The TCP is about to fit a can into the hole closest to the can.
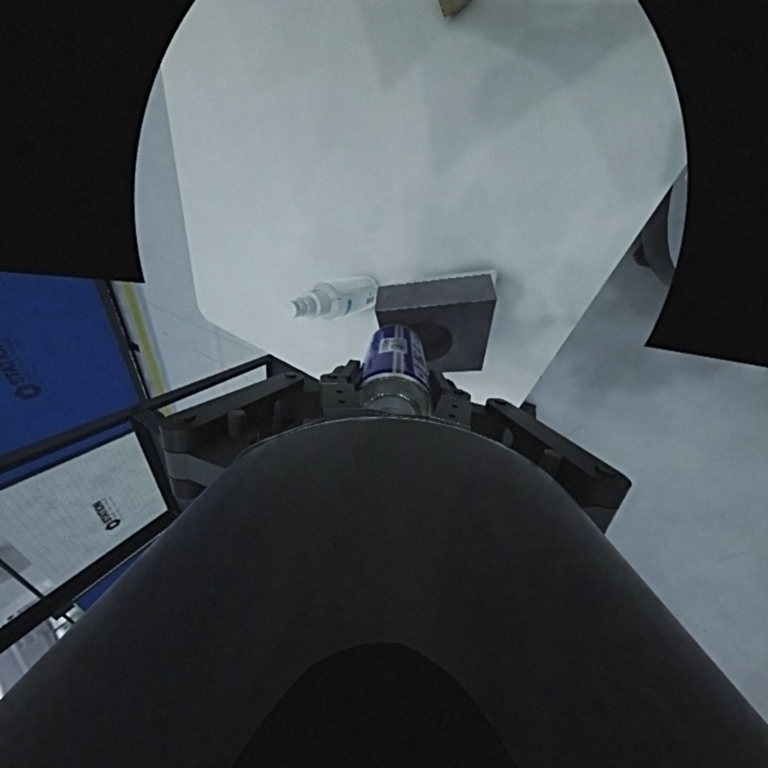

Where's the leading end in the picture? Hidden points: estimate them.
[394, 350]

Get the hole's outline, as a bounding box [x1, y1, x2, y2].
[395, 322, 453, 361]

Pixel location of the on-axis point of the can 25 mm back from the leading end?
[394, 362]

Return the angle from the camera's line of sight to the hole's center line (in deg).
46.9

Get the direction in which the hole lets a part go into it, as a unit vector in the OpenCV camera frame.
[0.07, -0.83, 0.56]

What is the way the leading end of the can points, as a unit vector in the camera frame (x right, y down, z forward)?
[0.06, -0.48, 0.87]

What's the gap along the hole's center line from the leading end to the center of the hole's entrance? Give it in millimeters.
13.0 mm

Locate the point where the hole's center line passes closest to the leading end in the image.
[423, 355]

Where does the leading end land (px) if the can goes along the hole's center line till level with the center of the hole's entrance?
[395, 338]

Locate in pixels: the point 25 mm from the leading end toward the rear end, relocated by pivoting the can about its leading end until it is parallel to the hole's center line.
[393, 374]

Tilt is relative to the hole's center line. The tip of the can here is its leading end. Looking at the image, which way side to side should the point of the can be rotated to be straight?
Right

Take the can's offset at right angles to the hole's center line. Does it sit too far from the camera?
No.

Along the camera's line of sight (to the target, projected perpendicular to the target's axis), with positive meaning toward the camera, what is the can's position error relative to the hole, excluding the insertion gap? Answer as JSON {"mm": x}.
{"mm": 5.9}

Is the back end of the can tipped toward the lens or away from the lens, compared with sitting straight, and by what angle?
Toward the lens, 26.8°

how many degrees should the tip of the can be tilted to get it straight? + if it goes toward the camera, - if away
+26.8°

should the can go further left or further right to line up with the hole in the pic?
further right
